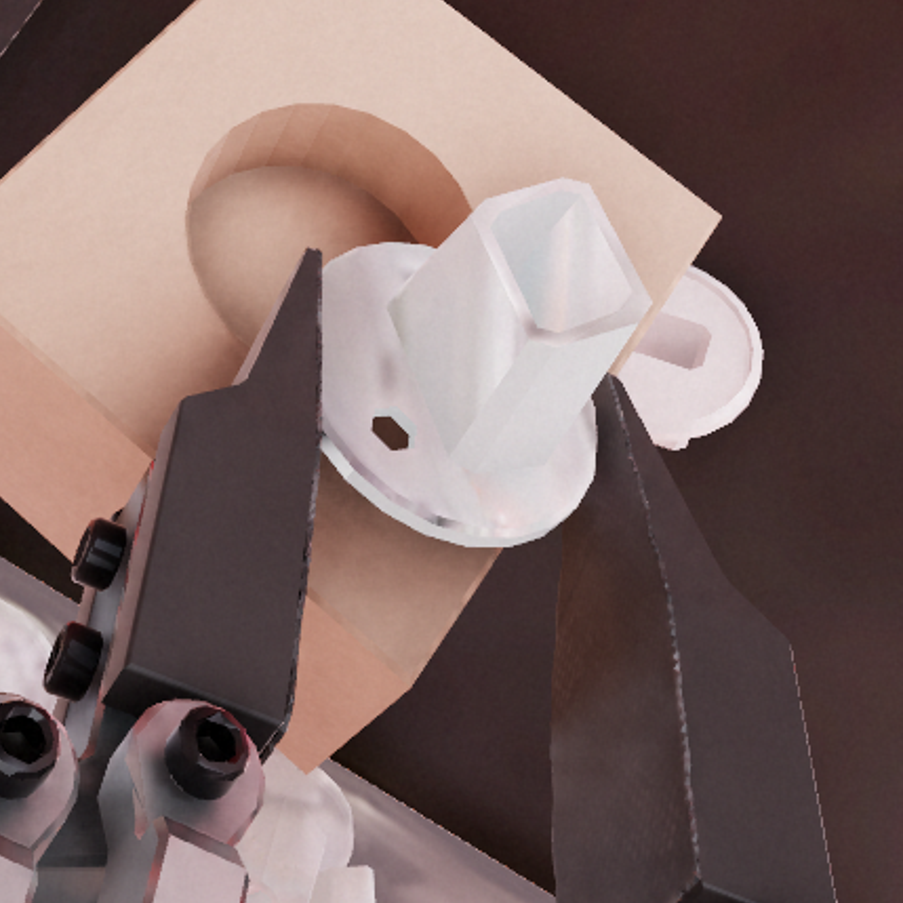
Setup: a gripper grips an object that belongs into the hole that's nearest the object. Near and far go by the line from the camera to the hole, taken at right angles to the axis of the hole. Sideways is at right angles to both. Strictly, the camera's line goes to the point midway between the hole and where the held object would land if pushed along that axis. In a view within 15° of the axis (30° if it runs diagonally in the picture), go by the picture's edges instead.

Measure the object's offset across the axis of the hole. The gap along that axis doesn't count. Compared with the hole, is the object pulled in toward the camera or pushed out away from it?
Pulled in
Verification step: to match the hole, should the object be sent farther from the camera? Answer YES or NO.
YES
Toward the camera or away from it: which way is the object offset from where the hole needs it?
Toward
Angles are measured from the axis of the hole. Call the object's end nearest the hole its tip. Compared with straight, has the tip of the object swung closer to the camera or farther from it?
closer
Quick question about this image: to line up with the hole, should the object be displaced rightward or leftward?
It should be displaced leftward.
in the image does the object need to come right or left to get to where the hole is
left
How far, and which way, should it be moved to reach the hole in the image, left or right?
17.9 mm left
